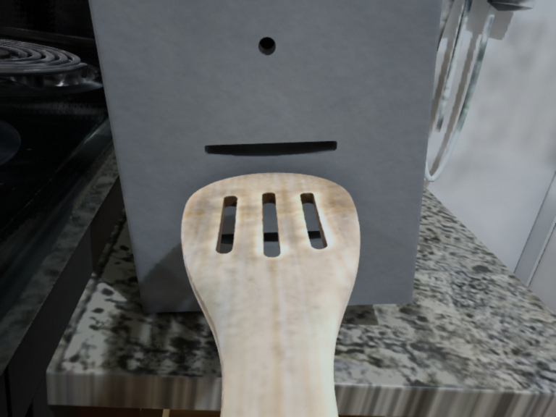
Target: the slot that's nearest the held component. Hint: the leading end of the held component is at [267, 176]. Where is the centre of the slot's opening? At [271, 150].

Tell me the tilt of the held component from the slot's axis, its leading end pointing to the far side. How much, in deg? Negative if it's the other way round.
1
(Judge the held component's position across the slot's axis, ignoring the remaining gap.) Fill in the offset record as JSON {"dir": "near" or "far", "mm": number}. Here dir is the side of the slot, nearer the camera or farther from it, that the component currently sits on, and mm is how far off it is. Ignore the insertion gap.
{"dir": "far", "mm": 7}
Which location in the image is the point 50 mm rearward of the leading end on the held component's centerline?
[270, 227]
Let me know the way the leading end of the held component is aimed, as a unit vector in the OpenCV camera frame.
[-0.03, -0.38, 0.92]
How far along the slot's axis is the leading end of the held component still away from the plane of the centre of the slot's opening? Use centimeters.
1.4 cm
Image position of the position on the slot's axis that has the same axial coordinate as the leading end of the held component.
[271, 161]
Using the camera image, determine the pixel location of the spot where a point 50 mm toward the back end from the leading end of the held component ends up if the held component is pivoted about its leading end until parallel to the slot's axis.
[267, 230]
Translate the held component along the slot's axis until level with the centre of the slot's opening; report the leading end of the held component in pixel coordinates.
[267, 165]
